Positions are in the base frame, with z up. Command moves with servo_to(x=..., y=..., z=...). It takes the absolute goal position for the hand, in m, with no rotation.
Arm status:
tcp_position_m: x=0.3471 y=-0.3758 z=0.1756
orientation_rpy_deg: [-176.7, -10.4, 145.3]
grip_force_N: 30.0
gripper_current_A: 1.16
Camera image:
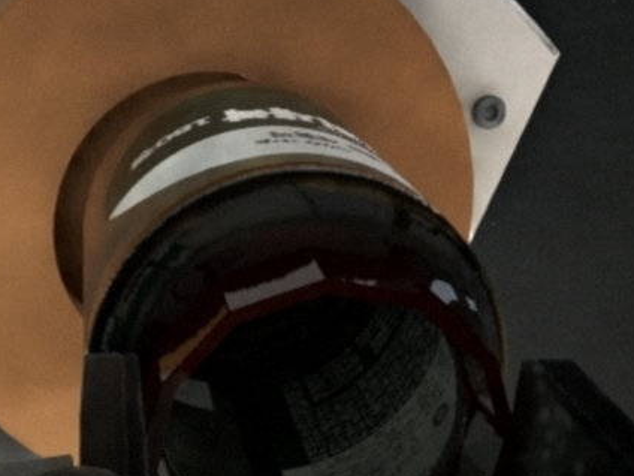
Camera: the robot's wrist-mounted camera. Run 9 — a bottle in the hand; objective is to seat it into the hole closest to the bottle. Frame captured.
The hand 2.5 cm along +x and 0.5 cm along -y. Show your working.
Now at x=0.3471 y=-0.3758 z=0.1756
Move by x=0.0250 y=-0.0050 z=0.0000
x: 0.3471 + 0.0250 = 0.3721
y: -0.3758 - 0.0050 = -0.3808
z: 0.1756 + 0.0000 = 0.1756
Final answer: servo_to(x=0.3721, y=-0.3808, z=0.1756)
